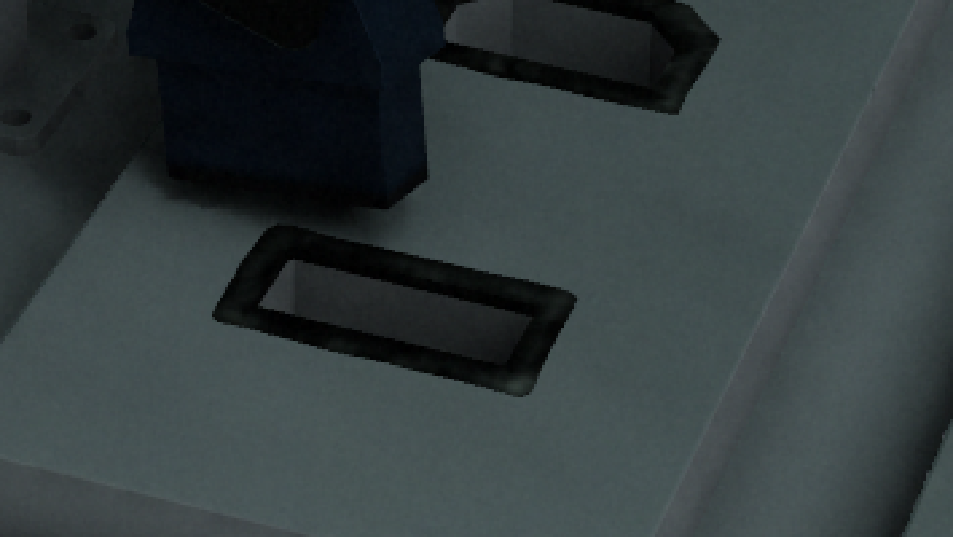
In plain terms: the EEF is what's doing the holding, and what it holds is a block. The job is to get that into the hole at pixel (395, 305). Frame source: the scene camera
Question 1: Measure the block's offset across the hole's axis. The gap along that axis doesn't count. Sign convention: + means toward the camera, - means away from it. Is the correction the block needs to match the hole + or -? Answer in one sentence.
The correction is +.
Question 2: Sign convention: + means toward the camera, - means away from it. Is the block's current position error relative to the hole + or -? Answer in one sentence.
The error is -.
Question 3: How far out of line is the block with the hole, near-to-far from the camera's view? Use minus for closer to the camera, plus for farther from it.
+10.9 mm
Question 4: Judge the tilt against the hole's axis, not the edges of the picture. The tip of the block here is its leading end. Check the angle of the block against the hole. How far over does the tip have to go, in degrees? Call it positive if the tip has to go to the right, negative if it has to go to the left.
-4°
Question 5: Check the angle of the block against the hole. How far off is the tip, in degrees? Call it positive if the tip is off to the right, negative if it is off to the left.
+4°
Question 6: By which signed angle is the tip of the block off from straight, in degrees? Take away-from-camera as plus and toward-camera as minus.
-14°
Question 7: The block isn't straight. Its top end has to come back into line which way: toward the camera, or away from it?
toward
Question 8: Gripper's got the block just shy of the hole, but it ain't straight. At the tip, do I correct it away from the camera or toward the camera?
Away
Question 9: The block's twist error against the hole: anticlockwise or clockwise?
The twist error is clockwise.
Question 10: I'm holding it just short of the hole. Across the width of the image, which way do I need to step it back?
To the right.
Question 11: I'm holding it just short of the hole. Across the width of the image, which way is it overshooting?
To the left.
